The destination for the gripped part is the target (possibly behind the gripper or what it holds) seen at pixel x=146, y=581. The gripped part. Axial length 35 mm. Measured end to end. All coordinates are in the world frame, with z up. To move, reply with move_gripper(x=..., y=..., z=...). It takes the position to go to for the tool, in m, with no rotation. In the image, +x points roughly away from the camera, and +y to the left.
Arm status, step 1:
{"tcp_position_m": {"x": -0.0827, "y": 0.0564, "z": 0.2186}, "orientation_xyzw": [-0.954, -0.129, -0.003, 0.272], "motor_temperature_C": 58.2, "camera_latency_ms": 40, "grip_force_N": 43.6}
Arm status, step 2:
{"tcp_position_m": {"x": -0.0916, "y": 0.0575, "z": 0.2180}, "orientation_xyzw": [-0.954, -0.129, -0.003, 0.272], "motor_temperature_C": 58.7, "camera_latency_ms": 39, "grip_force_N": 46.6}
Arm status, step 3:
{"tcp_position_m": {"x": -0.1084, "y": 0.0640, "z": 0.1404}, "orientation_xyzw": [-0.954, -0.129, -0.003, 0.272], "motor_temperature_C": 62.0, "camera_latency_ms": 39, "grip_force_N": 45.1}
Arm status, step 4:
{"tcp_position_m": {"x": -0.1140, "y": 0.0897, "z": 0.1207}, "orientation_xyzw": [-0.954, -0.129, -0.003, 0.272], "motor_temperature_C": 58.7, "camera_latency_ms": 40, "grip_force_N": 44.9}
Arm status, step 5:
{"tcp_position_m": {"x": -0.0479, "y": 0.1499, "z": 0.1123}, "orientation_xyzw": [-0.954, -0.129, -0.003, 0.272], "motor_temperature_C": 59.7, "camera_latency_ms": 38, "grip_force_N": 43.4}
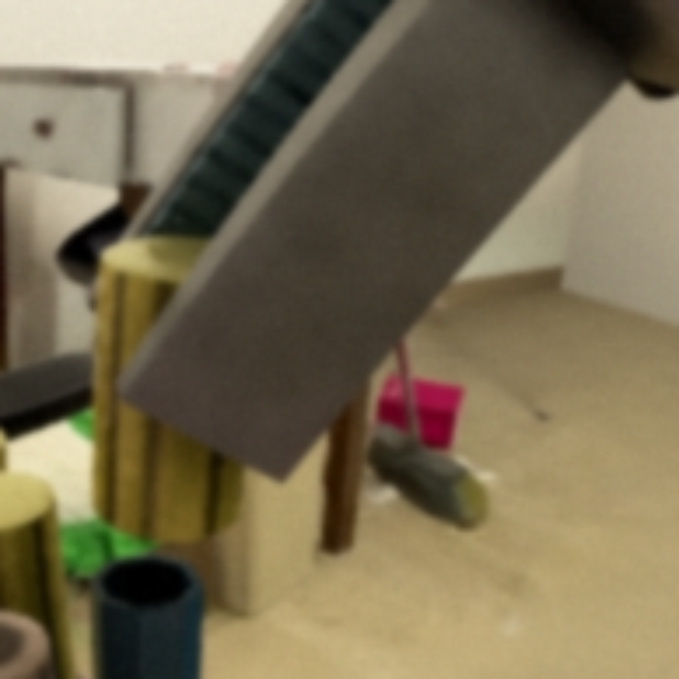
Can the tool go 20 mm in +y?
move_gripper(x=-0.0479, y=0.1699, z=0.1123)
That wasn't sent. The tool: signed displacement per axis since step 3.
{"x": 0.0605, "y": 0.0859, "z": -0.0281}
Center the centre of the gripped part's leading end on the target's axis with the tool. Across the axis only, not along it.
move_gripper(x=-0.0500, y=0.1527, z=0.1123)
